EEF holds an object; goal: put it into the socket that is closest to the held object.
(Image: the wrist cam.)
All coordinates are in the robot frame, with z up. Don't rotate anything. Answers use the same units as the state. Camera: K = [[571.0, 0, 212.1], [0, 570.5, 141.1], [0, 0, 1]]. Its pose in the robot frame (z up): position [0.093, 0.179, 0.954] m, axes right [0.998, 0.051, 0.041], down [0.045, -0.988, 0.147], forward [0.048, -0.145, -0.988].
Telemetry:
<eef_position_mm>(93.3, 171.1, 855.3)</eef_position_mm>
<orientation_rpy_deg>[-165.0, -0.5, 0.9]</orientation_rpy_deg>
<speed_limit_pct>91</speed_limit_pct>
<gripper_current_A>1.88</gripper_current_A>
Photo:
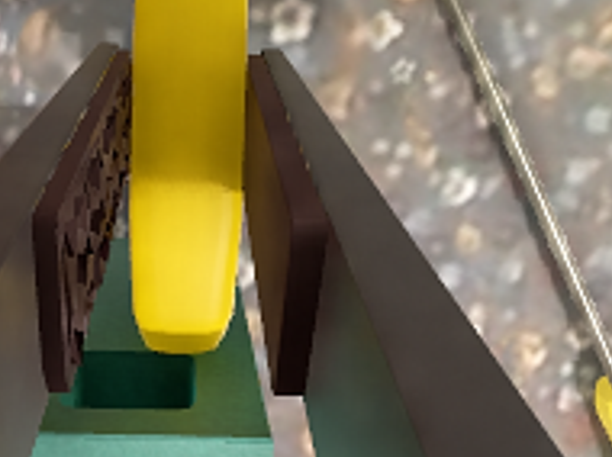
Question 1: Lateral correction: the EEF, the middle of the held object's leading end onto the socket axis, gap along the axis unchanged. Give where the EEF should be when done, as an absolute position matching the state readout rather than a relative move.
(85.5, 171.1, 864.1)
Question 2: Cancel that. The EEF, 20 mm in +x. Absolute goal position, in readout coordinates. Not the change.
(113.3, 171.1, 855.3)
